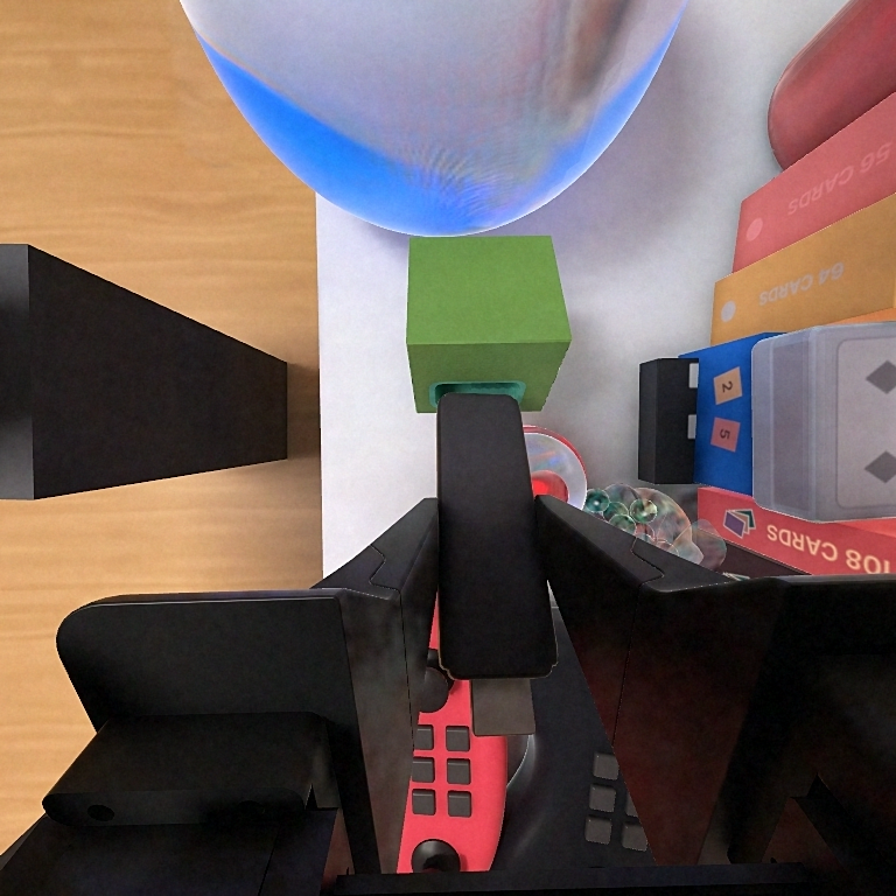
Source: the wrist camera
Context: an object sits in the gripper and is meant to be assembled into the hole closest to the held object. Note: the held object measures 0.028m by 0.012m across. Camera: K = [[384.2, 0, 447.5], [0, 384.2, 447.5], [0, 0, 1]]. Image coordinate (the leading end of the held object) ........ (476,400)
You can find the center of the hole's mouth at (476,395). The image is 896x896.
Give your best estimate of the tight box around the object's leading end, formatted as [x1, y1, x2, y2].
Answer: [441, 389, 513, 411]

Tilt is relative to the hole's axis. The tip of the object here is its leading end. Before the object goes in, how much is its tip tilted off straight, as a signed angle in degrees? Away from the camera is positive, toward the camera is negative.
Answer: +7°

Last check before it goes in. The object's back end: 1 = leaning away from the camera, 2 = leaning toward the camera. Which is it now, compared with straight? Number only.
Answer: 2

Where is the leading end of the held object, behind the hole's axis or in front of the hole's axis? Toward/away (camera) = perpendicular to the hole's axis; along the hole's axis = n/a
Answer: In front

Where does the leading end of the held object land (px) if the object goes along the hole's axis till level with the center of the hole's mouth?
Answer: (475,380)

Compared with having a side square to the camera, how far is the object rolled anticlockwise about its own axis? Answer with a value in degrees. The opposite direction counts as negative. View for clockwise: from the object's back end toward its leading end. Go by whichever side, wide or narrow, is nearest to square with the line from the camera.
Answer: -11

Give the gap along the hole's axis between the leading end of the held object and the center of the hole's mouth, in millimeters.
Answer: 8.5 mm

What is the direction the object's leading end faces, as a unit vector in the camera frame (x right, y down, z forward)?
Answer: [-0.02, -0.85, 0.53]

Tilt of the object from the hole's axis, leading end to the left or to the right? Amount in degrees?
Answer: Left, 1°

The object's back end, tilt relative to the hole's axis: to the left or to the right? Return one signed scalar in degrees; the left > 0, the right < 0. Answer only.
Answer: -1

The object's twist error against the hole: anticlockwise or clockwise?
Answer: The twist error is clockwise.
